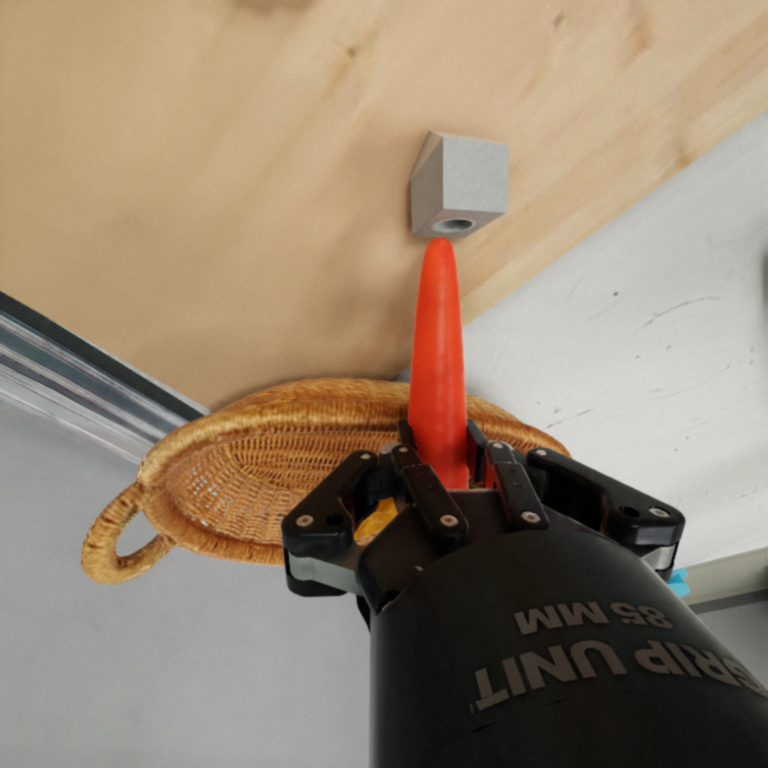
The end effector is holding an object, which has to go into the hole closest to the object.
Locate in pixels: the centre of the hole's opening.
(453, 225)
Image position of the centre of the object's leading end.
(439, 237)
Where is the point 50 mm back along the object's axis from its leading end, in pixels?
(440, 334)
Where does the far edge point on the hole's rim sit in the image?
(453, 231)
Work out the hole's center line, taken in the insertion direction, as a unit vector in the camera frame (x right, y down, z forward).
[-0.03, -0.99, -0.14]
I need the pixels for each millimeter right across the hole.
2.0
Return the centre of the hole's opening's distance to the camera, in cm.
19.6 cm
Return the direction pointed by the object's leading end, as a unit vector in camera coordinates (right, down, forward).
[-0.05, -0.96, -0.26]
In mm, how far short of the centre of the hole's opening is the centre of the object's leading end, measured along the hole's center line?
5.8 mm
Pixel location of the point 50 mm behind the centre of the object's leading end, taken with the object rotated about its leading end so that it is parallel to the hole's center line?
(440, 334)
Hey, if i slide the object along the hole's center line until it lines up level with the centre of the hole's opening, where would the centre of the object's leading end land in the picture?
(439, 225)
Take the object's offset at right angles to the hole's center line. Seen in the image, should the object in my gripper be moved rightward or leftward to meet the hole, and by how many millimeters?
Rightward, 7.2 mm
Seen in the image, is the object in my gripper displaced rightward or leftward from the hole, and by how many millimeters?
Leftward, 7.2 mm
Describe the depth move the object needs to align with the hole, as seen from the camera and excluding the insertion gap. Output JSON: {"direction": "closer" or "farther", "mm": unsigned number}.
{"direction": "farther", "mm": 2.8}
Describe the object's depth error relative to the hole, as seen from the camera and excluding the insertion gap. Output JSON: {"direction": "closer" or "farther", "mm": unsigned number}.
{"direction": "closer", "mm": 2.8}
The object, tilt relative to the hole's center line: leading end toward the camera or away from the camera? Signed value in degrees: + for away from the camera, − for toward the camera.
-7
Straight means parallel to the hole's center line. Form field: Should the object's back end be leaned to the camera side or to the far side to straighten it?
The back end should be leaned 7° to the camera side.
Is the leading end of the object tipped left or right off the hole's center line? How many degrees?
0°
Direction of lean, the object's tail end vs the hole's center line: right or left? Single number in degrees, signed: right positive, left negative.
0
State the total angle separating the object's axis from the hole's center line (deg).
7°
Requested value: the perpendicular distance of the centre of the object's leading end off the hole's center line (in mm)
7.7 mm
